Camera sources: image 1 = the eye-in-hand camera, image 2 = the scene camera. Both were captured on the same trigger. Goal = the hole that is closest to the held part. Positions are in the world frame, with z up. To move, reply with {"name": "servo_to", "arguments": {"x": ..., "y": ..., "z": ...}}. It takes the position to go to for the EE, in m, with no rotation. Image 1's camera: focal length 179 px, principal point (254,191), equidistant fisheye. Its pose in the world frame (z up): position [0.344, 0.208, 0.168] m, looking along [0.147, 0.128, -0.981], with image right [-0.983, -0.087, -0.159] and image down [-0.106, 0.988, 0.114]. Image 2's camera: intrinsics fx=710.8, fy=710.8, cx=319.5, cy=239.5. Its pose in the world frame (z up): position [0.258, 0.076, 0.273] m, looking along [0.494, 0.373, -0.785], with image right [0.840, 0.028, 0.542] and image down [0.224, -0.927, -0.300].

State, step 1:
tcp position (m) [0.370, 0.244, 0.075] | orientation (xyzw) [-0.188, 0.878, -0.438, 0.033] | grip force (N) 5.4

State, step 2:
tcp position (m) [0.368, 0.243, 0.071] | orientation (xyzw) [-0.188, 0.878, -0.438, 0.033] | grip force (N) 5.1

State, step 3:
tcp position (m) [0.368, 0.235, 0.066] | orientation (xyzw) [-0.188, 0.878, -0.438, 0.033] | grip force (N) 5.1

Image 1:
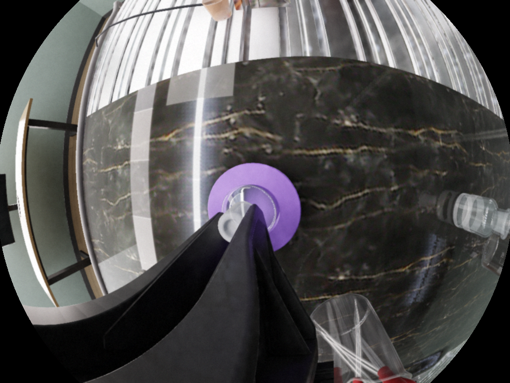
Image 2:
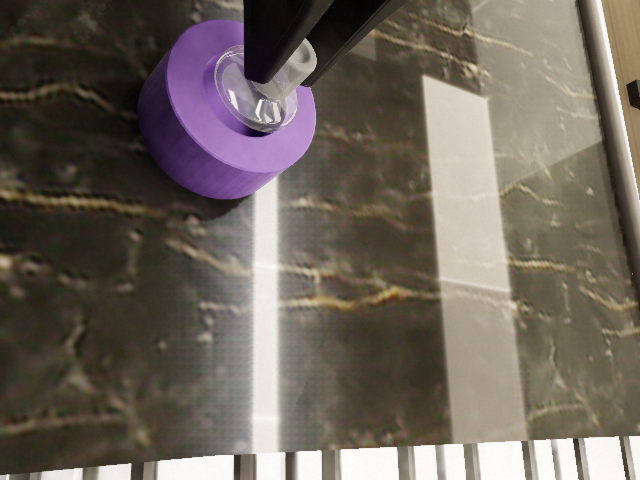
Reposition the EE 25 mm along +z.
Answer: {"name": "servo_to", "arguments": {"x": 0.368, "y": 0.235, "z": 0.091}}
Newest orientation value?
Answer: [-0.188, 0.878, -0.438, 0.033]
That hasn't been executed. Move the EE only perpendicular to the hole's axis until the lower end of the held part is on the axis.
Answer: {"name": "servo_to", "arguments": {"x": 0.367, "y": 0.236, "z": 0.066}}
